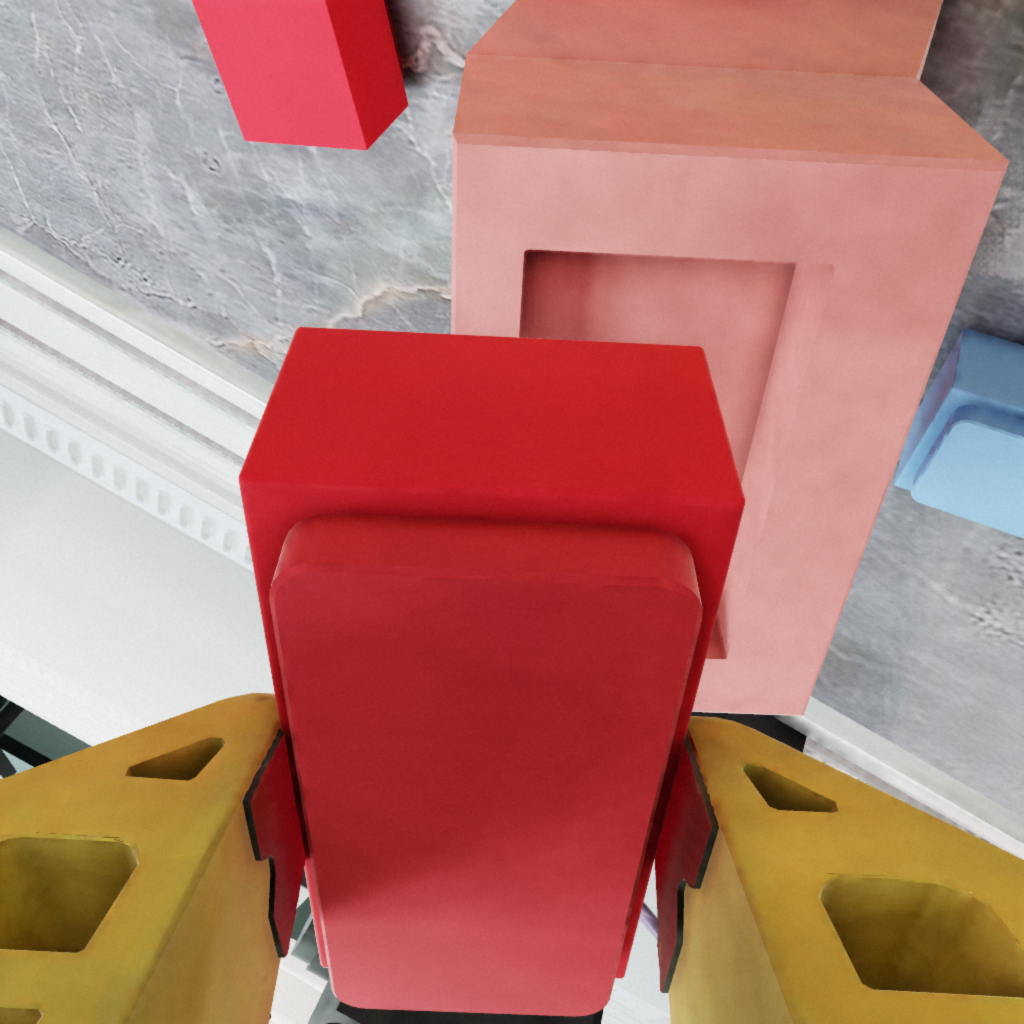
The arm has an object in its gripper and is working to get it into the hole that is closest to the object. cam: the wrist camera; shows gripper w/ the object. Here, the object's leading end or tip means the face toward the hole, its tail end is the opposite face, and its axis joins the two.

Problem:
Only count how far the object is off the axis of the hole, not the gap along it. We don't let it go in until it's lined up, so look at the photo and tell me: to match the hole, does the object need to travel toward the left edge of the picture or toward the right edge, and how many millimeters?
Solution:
Toward the right edge, 18.7 mm
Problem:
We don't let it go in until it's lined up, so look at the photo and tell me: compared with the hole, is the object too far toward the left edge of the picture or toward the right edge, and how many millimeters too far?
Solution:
Toward the left edge, 18.7 mm
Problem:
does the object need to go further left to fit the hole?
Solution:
no
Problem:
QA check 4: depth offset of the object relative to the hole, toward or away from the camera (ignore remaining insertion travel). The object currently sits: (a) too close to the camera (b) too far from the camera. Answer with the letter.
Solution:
a
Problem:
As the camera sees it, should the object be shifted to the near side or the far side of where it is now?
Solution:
the far side
